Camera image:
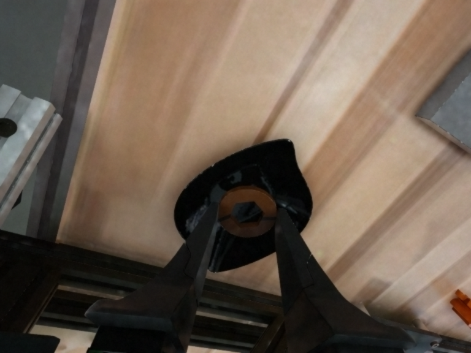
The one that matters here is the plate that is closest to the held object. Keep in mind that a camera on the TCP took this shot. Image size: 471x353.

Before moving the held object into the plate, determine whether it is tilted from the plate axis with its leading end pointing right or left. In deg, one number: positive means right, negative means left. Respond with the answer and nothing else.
9
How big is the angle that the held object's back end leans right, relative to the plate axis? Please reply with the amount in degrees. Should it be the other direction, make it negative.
-9
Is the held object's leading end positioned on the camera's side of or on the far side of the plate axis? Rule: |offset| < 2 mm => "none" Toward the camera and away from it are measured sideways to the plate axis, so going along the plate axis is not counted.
Camera's side
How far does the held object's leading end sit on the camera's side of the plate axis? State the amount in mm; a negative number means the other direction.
7
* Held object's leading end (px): (246, 210)
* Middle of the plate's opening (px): (245, 215)
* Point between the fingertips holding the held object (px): (246, 210)
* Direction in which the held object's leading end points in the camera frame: [0.05, -0.47, 0.88]
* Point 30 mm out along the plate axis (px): (253, 250)
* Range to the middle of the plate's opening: 15.2 cm
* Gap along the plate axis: 3 mm
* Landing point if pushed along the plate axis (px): (246, 207)
